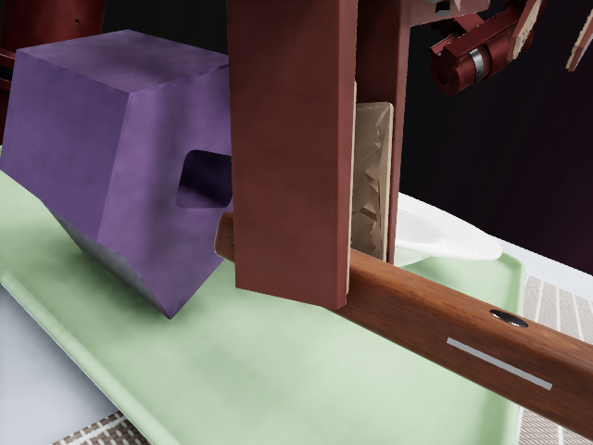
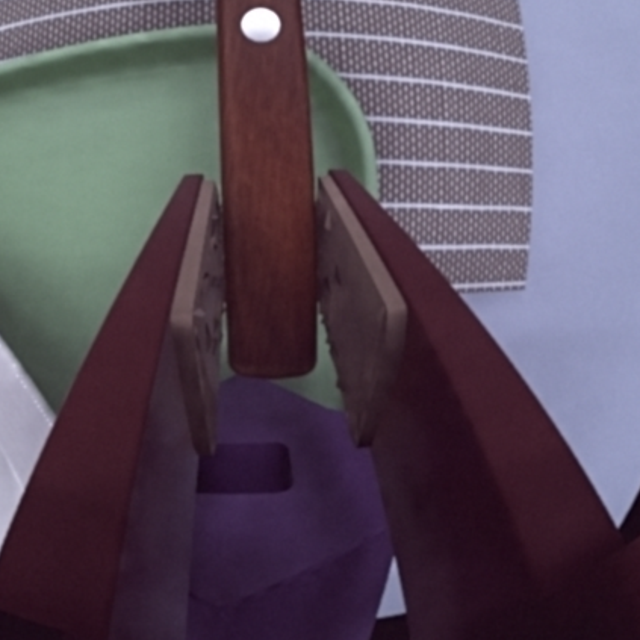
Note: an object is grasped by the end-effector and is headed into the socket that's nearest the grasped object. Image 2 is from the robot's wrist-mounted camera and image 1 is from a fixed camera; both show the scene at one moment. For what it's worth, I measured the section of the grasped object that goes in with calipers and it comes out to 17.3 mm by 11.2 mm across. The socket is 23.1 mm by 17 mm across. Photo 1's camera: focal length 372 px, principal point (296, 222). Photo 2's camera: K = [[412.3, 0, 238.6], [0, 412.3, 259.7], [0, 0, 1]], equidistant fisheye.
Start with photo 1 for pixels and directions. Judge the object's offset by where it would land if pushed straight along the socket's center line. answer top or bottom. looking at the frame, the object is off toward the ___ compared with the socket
bottom
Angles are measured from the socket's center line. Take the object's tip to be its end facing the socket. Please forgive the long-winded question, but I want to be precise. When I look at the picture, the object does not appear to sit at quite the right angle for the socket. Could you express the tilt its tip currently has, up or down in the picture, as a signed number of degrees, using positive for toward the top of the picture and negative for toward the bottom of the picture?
-4°
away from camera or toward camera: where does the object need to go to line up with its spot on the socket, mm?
away from camera, 6 mm
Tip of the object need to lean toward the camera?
Yes
